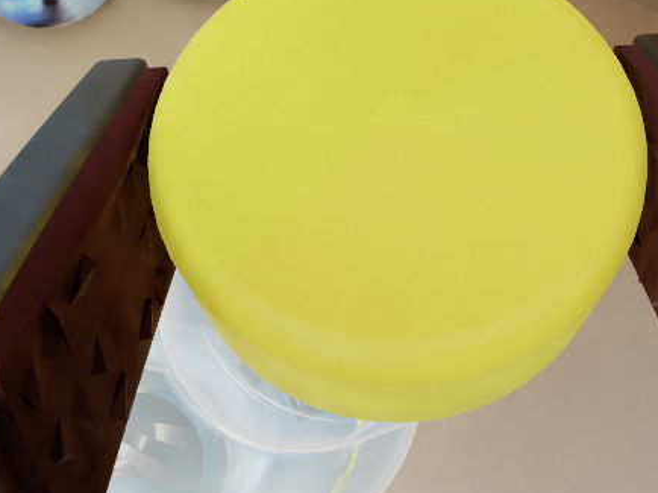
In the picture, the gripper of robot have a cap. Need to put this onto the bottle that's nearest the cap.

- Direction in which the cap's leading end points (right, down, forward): [0.03, 0.56, 0.83]
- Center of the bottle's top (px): [337, 277]
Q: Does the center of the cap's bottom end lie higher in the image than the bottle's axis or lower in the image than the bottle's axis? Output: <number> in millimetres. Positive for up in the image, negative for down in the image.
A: +0.7
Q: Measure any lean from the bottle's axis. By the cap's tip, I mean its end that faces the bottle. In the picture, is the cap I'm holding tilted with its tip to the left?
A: No
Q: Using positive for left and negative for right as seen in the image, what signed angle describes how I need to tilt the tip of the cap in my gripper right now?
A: 23.6°
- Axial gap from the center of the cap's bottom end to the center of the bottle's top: 17.4 mm
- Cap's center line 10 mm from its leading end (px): [397, 160]
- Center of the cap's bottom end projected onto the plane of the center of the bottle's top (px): [334, 271]
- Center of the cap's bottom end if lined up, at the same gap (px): [400, 218]
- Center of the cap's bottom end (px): [397, 211]
